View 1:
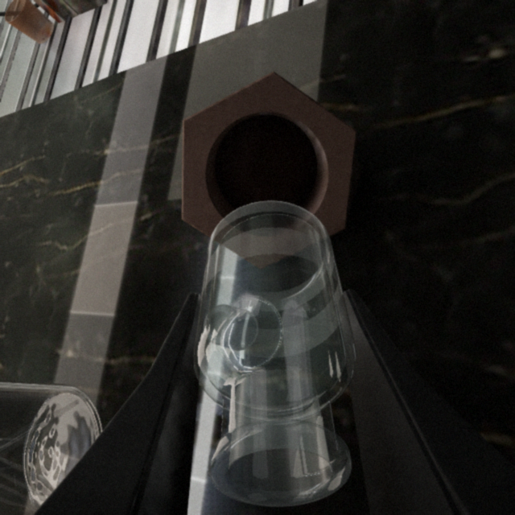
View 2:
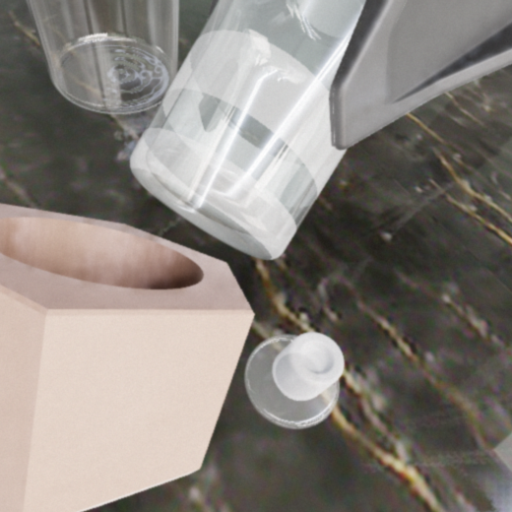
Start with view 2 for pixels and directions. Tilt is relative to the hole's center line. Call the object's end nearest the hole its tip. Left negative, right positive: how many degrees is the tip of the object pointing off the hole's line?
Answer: -18°
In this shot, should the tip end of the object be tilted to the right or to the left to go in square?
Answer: It should be tilted to the right.
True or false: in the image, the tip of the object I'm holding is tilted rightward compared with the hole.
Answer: False
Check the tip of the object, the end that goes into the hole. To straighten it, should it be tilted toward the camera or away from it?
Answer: Away from it
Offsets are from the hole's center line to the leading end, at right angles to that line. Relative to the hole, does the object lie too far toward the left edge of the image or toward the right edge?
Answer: It lies too far toward the right edge.
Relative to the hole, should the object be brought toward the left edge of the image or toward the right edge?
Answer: It should be brought toward the left edge.
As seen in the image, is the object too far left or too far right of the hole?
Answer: Too far right
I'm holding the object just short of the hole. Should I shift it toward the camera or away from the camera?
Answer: I should shift it toward the camera.
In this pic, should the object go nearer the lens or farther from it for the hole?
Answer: Nearer
